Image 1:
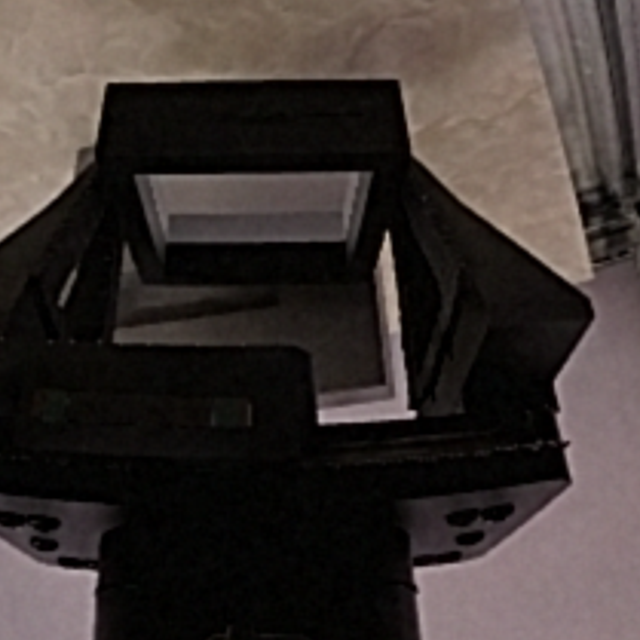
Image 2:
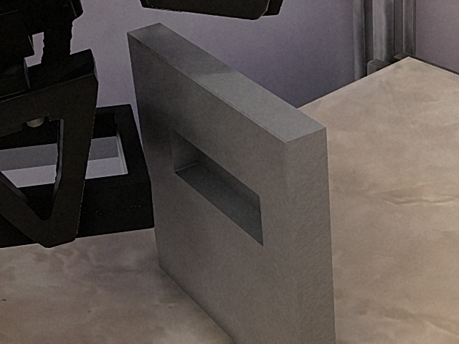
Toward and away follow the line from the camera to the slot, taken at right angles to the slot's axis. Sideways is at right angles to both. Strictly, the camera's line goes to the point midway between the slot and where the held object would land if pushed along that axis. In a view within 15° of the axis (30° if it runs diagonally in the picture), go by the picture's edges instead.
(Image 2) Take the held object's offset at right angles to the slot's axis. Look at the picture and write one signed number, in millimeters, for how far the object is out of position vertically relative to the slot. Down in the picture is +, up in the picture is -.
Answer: -17.7 mm

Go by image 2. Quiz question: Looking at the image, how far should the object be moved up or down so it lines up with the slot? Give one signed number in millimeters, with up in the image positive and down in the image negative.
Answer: -17.7 mm

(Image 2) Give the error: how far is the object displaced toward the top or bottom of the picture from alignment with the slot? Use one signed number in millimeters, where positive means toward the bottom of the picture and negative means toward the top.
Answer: -17.7 mm

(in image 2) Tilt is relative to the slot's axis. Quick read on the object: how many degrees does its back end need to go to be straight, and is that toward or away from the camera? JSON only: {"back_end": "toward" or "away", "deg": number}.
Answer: {"back_end": "toward", "deg": 16}

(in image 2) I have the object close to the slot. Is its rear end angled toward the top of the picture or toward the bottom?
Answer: Top

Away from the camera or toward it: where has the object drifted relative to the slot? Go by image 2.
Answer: Away from it

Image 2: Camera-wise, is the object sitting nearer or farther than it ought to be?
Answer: farther
